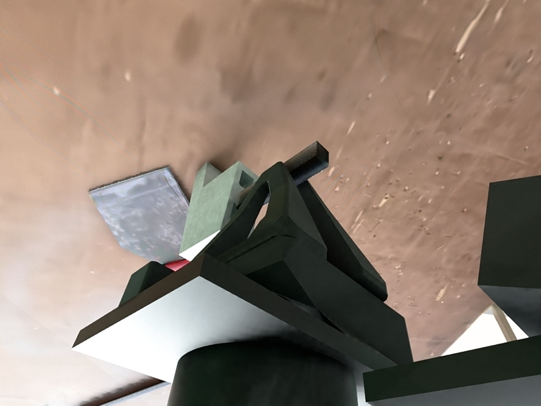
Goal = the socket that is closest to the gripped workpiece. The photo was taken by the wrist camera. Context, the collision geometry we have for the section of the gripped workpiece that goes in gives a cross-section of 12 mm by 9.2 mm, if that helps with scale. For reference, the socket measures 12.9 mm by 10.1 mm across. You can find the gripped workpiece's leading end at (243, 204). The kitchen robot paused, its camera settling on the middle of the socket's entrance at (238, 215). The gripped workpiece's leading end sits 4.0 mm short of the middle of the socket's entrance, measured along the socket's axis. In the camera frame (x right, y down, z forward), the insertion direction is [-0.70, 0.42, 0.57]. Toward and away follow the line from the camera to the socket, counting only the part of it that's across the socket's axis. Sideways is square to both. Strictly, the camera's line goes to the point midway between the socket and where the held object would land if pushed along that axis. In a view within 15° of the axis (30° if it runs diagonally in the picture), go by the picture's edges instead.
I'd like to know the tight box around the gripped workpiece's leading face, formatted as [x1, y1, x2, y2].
[235, 192, 250, 216]

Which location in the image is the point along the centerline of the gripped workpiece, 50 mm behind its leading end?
(311, 162)

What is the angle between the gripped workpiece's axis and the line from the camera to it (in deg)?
50 degrees

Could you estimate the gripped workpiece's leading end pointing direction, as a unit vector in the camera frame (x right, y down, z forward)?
[-0.70, 0.40, 0.59]

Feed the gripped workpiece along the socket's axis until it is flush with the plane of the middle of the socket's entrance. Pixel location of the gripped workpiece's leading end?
(238, 207)

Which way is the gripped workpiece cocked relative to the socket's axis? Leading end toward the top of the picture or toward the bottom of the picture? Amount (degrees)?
0 degrees

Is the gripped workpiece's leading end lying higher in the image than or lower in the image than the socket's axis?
higher

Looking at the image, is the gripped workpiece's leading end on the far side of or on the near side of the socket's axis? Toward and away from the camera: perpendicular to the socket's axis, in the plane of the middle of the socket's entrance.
far side

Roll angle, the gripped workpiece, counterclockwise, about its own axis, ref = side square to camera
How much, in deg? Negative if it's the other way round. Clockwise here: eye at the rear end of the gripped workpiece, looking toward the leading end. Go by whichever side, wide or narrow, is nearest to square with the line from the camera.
34
